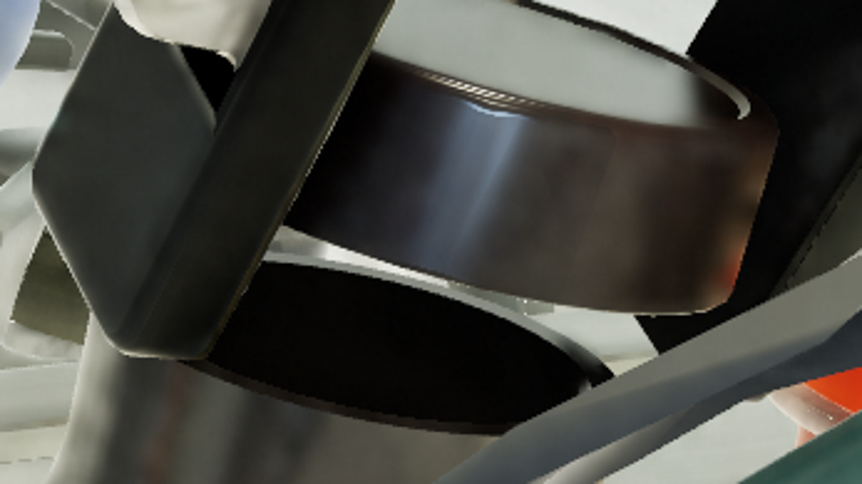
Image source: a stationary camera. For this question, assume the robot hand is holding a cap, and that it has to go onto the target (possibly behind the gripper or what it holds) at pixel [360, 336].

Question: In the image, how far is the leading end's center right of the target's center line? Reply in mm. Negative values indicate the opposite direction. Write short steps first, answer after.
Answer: Leading end at x=441, y=211, target at x=360, y=336
Gap along the axis ≈ 9.4 mm
Pushed straight on, it lands at x=416, y=328
Its miss has a component of 53.1 px right
Scale that way ≈ 13.35 px/mm
Offset = 53.1 / 13.35 = 4.0 mm
=> +4.0

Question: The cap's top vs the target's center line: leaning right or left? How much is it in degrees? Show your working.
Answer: Leading end at x=441, y=211
10 mm back along its center line: x=477, y=85
If it were straight, that would be at x=469, y=84
The difference has a component of 8.5 px right
At about 13.45 px/mm, that's 8.5 / 13.45 = 0.6 mm
Its top leans asin(0.6 / 10) = 3° that way, so its leading end points left
=> right, 3 deg

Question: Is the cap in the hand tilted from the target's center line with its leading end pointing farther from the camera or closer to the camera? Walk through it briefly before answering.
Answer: If it were straight, the cap would be seen about 75° from end-on
It's seen about 78° from end-on
Its top leans 78 - 75 = 3° farther from the camera, so its leading end points closer to the camera
=> closer

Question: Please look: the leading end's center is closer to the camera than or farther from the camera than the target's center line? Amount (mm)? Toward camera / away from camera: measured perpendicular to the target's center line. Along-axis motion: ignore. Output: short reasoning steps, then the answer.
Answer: Leading end at x=441, y=211, target at x=360, y=336
Gap along the axis ≈ 9.4 mm
Pushed straight on, it lands at x=416, y=328
Its miss has a component of 19.1 px farther from the camera
Scale that way ≈ 3.75 px/mm
Offset = 19.1 / 3.75 = 5.1 mm
=> farther, 5.1 mm

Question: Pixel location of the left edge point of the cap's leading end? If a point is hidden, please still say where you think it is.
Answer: x=152, y=130

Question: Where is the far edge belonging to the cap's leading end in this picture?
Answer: x=452, y=152

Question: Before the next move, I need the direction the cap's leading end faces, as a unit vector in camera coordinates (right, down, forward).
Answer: [-0.26, 0.94, 0.22]
